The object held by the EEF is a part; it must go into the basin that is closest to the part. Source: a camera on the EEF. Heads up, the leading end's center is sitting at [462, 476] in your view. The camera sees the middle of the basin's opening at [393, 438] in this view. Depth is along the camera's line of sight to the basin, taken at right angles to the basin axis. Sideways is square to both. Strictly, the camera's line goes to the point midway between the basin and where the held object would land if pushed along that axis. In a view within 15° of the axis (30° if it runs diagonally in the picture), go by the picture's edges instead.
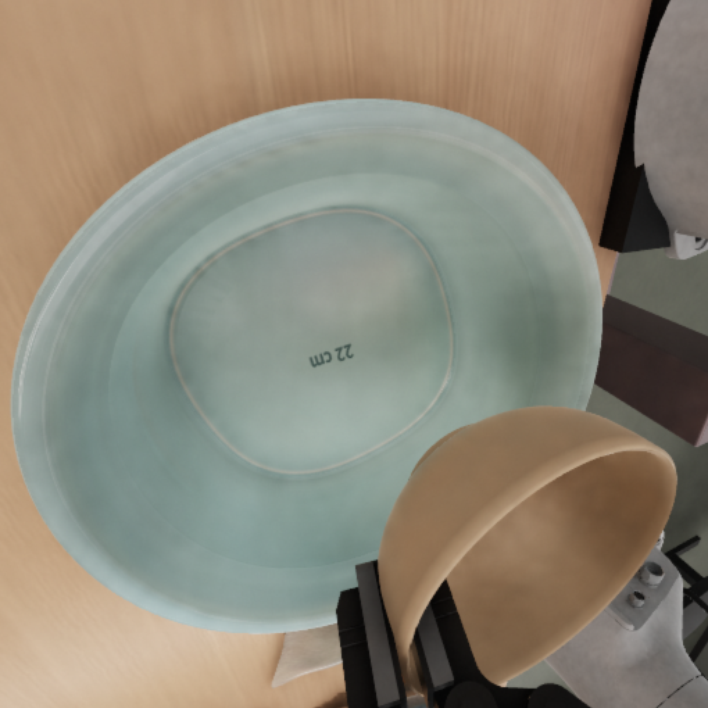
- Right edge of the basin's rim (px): [591, 282]
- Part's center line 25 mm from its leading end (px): [500, 521]
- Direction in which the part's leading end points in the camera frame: [-0.49, -0.51, 0.70]
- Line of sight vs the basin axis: 42 degrees
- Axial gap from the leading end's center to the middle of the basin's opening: 2.8 cm
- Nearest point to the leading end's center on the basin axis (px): [424, 479]
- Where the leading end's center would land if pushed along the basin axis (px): [429, 437]

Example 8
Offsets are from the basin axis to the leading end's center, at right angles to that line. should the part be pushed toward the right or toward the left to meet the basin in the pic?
toward the left

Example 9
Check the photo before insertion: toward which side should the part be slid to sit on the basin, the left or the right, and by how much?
The left, 12 mm

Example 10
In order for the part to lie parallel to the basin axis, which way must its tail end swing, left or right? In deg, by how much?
0 degrees

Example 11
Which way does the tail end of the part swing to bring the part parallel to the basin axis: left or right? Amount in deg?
0 degrees

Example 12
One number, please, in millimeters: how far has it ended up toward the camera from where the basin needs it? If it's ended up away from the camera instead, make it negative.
-12 mm

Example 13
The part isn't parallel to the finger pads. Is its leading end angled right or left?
Left
